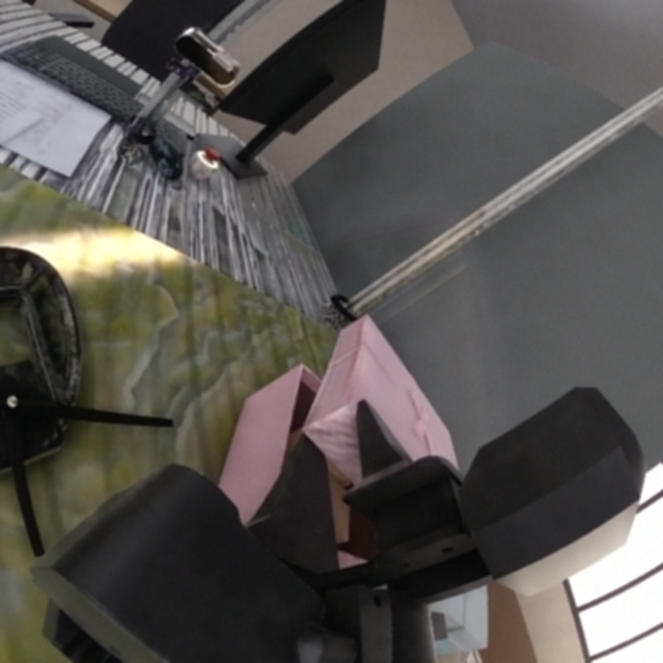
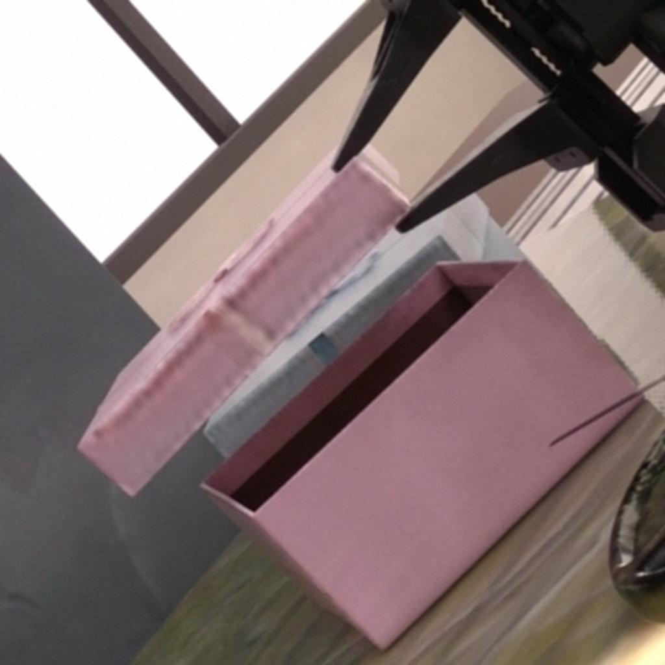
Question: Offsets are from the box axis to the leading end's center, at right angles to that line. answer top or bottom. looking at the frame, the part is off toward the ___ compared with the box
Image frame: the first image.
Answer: top
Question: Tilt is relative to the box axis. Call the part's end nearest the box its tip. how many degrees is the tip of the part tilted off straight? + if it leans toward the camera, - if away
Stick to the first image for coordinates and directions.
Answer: +5°
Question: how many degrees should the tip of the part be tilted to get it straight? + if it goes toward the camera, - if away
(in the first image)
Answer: -5°
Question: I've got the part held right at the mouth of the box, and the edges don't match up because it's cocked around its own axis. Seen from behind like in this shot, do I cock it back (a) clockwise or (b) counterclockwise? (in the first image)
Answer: b
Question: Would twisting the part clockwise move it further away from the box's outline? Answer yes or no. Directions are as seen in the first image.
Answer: Yes
